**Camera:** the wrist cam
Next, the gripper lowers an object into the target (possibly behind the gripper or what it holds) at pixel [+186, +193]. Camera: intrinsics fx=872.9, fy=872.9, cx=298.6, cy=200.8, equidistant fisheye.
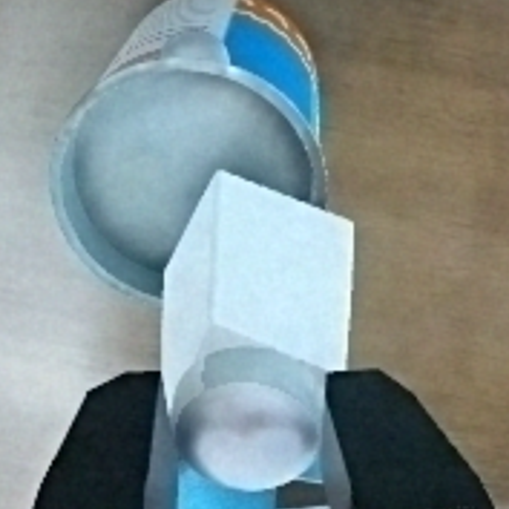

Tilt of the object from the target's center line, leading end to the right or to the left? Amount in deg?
0°

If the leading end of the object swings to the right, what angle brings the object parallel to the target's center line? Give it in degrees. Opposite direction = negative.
0

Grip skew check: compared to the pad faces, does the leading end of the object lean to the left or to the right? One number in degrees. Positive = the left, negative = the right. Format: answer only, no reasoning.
-4

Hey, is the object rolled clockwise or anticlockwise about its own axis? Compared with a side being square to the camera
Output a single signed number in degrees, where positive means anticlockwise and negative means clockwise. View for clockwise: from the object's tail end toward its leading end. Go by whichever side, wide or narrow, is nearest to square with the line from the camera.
-19

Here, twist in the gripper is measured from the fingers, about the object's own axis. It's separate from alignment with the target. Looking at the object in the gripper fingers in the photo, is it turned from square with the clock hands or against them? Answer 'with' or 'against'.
with

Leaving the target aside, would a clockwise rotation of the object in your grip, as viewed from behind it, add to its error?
Yes

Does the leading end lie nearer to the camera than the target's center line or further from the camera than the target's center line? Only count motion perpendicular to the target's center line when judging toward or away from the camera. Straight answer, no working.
further

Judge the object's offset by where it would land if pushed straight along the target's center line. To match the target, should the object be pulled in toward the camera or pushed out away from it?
Pulled in

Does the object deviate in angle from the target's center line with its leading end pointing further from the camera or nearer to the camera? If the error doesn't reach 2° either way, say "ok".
ok
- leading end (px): [259, 249]
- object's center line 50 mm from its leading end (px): [248, 372]
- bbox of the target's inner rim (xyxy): [61, 70, 314, 302]
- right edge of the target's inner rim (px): [312, 216]
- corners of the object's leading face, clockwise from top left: [214, 162], [359, 224], [301, 328], [163, 273]
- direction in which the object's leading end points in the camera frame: [0.00, -0.42, 0.91]
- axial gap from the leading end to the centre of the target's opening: 1 mm
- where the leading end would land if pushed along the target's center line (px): [259, 246]
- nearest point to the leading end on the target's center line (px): [185, 196]
